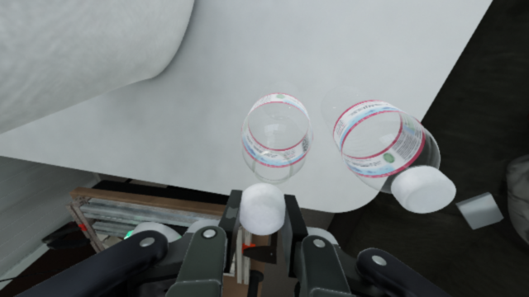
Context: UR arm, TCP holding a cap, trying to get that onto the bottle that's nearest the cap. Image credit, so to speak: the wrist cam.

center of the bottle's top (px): [271, 178]
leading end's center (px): [262, 204]
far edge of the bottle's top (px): [269, 192]
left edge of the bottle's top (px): [253, 175]
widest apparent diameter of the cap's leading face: 46 px
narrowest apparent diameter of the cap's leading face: 42 px
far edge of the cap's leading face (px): [260, 224]
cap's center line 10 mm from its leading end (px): [262, 213]
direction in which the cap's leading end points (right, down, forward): [-0.01, -0.19, 0.98]
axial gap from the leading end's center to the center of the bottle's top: 8.5 mm
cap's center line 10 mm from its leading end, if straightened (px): [260, 217]
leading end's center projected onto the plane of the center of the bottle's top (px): [264, 194]

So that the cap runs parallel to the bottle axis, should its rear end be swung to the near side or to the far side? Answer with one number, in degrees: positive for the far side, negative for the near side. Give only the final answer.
19

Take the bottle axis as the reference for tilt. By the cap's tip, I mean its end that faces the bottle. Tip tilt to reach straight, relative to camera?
19° toward the camera.

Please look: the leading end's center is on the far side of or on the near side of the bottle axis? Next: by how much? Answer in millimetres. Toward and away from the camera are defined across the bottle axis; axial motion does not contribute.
far side, 14.1 mm

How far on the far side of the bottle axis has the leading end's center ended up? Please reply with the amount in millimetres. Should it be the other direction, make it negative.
14.1

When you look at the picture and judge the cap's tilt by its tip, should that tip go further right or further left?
The tip should go further right.
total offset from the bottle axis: 14.4 mm
